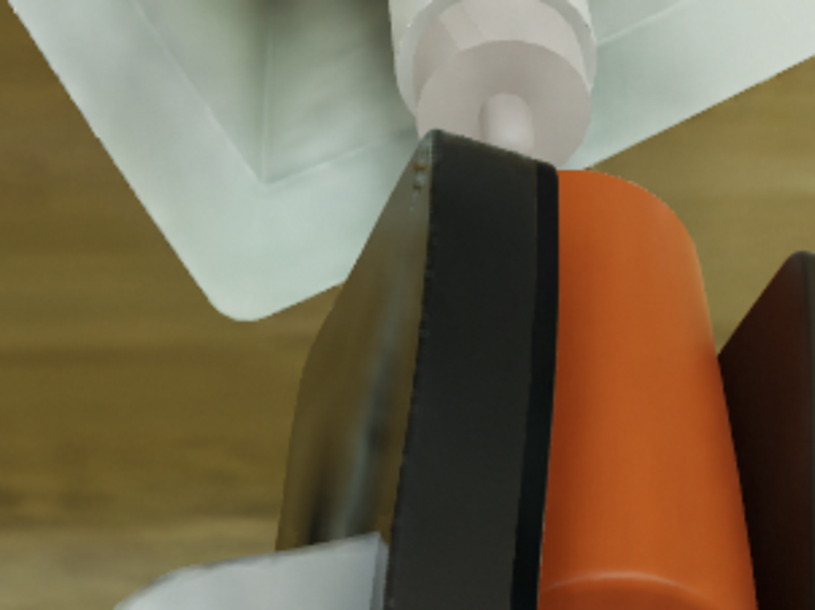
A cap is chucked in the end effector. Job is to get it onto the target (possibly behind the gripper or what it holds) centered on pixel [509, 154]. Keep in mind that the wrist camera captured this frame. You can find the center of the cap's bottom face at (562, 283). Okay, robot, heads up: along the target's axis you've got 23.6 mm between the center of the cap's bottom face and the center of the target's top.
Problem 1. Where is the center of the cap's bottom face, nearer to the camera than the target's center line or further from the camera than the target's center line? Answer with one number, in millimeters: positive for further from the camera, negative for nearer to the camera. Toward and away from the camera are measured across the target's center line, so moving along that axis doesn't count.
-3.0
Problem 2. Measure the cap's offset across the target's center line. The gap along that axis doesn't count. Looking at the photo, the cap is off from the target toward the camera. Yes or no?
Yes
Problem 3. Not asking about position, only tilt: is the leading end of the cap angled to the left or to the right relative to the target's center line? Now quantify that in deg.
right, 2°
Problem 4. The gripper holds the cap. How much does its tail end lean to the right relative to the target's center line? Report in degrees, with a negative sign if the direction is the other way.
-2
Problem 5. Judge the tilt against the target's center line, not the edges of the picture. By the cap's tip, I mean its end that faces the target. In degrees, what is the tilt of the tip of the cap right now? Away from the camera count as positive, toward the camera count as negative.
-6°
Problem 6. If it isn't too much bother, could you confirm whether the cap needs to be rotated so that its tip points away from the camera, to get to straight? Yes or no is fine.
Yes
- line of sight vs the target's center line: 27°
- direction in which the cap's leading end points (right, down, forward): [-0.07, -0.46, 0.88]
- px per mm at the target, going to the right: 15.1
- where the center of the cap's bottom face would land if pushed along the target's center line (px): (530, 109)
